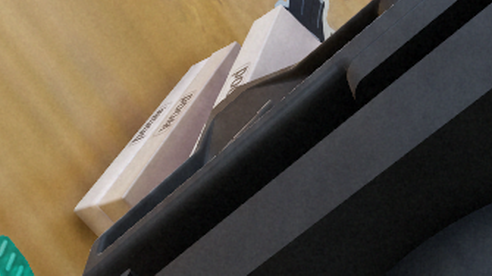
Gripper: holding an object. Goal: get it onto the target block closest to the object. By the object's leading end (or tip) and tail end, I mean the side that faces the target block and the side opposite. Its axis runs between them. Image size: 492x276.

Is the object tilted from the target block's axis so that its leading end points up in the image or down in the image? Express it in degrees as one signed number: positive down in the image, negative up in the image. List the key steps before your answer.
Leading end at (244, 122)
10 mm back along its center line: (266, 112)
If it were straight, that would be at (267, 114)
The difference has a component of 2.2 px up in the image
At about 3.41 px/mm, that's 2.2 / 3.41 = 0.6 mm
Its tail end leans asin(0.6 / 10) = 3° that way, so its leading end points down in the image
So: 3
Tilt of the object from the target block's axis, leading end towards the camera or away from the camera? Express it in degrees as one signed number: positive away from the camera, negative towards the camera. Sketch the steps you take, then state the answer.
Leading end at (244, 122)
10 mm back along its center line: (266, 112)
If it were straight, that would be at (267, 114)
The difference has a component of 0.3 px away from the camera
At about 2.28 px/mm, that's 0.3 / 2.28 = 0.1 mm
Its tail end leans asin(0.1 / 10) = 1° that way, so its leading end points towards the camera
So: -1
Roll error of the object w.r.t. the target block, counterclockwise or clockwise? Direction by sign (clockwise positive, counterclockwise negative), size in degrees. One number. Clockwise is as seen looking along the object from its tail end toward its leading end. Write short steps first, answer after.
Across its leading end, its midline runs from (216, 98) to (272, 147)
Matched to the target block, that would run from (218, 94) to (270, 150)
So it's rolled about 7° counterclockwise
So: -7
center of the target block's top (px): (212, 134)
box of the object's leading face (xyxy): [166, 21, 300, 257]
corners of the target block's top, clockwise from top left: (236, 38), (278, 88), (179, 259), (119, 197)
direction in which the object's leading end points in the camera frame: [-0.64, 0.44, 0.63]
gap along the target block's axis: 16.2 mm
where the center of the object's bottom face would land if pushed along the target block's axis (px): (212, 135)
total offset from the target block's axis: 0.4 mm
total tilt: 4 degrees
